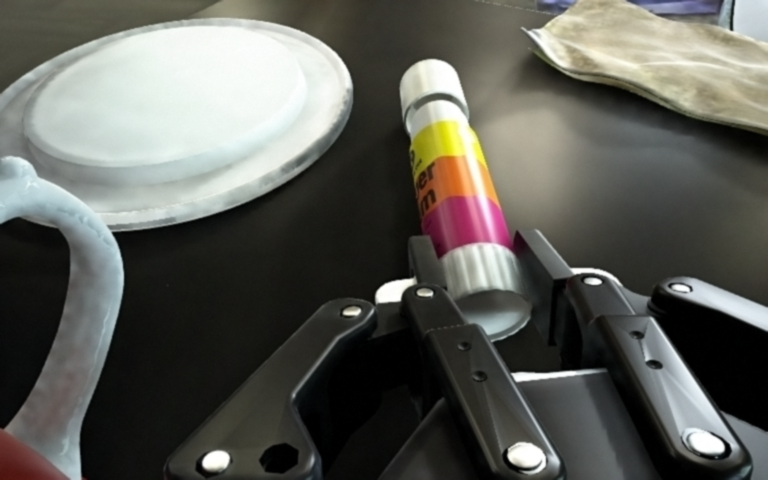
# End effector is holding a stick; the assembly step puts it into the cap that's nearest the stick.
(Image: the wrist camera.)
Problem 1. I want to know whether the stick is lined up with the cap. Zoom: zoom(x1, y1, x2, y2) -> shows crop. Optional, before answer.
zoom(270, 10, 560, 300)
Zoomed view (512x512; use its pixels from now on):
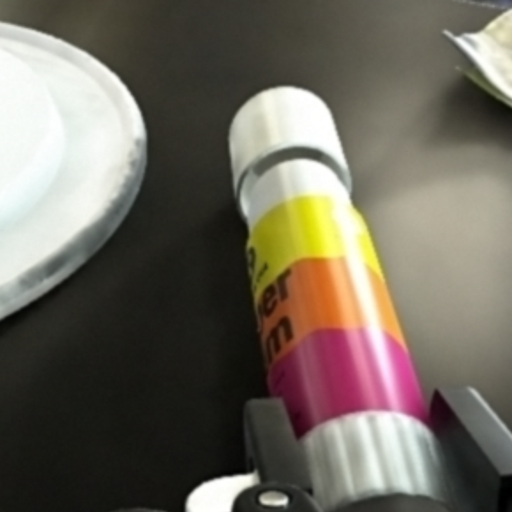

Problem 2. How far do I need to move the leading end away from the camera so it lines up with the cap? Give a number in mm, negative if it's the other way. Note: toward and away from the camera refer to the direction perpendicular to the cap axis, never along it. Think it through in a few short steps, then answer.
Leading end at [295, 199], cap at [293, 193]
Gap along the axis ≈ 5.7 mm
Pushed straight in, it lands at [292, 187]
Its miss has a component of 6.8 px nearer to the camera
Scale that way ≈ 3.22 px/mm
Offset = 6.8 / 3.22 = 2.1 mm
Answer: 2.1

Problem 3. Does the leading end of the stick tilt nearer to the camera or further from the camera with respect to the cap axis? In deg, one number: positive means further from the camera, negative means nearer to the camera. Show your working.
Leading end at [295, 199]
50 mm back along its center line: [327, 328]
If it were straight, that would be at [322, 330]
The difference has a component of 1.1 px nearer to the camera
At about 3.34 px/mm, that's 1.1 / 3.34 = 0.3 mm
Its rear end leans asin(0.3 / 50) = 0° that way
Answer: 0

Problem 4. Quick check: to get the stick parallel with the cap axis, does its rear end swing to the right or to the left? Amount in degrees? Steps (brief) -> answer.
Leading end at [295, 199]
50 mm back along its center line: [327, 328]
If it were straight, that would be at [322, 330]
The difference has a component of 4.7 px to the right
At about 4.62 px/mm, that's 4.7 / 4.62 = 1.0 mm
Its rear end leans asin(1.0 / 50) = 1° that way, so its leading end points to the left
Answer: 1° left

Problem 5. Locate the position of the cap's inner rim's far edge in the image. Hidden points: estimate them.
[302, 236]

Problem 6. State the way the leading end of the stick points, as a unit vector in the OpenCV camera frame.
[-0.07, -0.72, 0.69]

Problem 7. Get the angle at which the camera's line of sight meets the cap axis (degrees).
35
